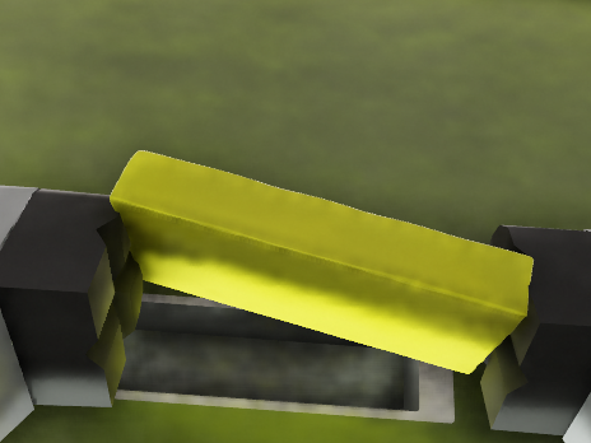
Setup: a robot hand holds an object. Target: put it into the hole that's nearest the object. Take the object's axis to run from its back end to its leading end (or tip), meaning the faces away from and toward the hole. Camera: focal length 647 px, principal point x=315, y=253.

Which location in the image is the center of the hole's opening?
x=241, y=352
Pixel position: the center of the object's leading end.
x=309, y=302
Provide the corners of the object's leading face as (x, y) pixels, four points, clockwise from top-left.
x=160, y=234, x=479, y=325, x=470, y=375, x=139, y=279
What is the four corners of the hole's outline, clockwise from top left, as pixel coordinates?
x=73, y=296, x=418, y=322, x=419, y=411, x=50, y=384
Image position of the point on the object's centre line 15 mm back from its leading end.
x=319, y=247
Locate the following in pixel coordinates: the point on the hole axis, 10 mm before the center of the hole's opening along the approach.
x=238, y=325
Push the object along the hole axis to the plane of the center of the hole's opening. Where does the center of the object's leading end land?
x=306, y=331
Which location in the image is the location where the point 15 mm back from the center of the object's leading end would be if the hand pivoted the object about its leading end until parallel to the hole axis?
x=317, y=245
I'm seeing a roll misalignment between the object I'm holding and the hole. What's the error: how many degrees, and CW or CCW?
12° CW
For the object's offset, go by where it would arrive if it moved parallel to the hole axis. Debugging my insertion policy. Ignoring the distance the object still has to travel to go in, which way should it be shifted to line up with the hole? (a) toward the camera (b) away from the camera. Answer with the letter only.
a
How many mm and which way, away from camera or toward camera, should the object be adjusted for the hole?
3.1 mm toward the camera.
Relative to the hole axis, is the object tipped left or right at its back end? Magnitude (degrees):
Right, 1 degree
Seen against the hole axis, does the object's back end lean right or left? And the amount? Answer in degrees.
Right, 1 degree
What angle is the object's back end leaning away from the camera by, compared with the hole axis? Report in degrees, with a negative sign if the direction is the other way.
-1
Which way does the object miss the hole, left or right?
right
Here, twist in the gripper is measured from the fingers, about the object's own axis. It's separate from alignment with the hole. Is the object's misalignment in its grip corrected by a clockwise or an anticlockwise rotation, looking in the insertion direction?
Anticlockwise
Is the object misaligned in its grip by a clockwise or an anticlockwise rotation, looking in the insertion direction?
Clockwise
